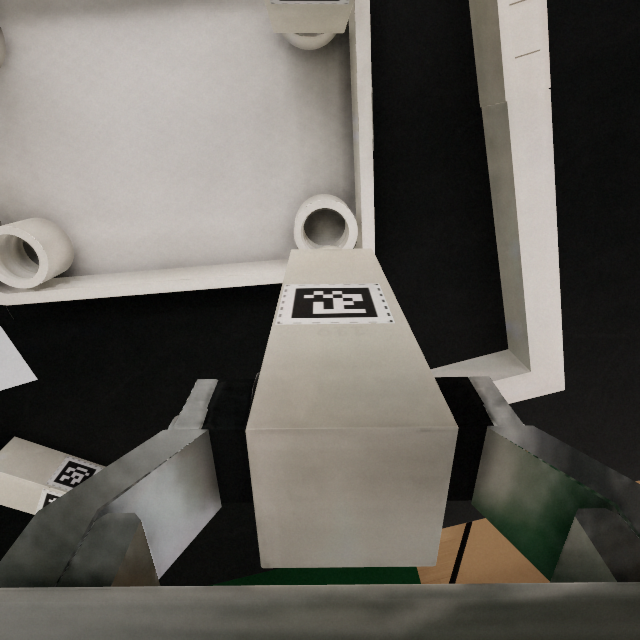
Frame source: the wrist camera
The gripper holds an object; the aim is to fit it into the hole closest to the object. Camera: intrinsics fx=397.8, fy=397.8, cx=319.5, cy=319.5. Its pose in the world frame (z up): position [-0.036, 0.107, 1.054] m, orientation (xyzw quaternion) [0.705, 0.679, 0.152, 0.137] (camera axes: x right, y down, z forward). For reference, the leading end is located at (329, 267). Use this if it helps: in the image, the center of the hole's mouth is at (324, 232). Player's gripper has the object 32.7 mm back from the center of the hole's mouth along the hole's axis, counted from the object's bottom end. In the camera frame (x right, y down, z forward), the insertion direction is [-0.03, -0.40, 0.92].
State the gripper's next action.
Move the object 1 mm left and 9 mm up in the image. Then push it straight in.
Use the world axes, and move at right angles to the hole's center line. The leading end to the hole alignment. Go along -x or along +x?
-x
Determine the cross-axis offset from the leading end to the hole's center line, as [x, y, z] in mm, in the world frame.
[-8.9, -0.6, 0.0]
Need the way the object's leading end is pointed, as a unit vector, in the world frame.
[-0.02, 0.03, -1.00]
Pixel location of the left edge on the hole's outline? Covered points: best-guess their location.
(300, 232)
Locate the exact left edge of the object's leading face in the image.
(307, 267)
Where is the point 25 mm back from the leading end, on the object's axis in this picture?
(331, 286)
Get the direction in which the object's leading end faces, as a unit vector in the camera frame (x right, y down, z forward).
[0.00, -0.41, 0.91]
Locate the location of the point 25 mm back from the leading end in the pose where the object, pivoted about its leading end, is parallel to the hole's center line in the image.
(333, 285)
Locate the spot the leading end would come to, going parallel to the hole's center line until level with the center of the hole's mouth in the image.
(326, 249)
